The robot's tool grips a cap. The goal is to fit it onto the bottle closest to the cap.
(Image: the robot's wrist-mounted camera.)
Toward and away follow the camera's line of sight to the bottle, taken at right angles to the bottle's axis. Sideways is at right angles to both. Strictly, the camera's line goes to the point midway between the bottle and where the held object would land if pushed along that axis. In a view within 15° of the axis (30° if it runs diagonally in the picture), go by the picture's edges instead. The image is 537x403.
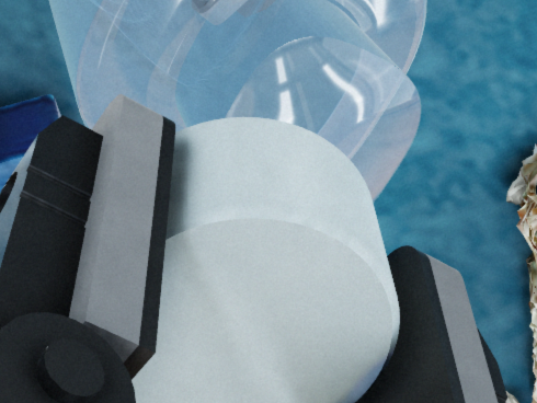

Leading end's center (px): [239, 236]
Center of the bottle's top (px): [316, 140]
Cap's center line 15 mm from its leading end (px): [244, 318]
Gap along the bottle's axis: 4.8 mm
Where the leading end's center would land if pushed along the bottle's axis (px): [229, 216]
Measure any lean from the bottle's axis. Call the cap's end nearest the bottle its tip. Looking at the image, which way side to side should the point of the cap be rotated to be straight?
Left
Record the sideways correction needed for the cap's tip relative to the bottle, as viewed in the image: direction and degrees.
Left, 13°
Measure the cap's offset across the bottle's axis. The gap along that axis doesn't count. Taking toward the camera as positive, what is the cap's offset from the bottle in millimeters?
-3.2 mm
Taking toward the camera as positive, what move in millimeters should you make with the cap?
3.2 mm
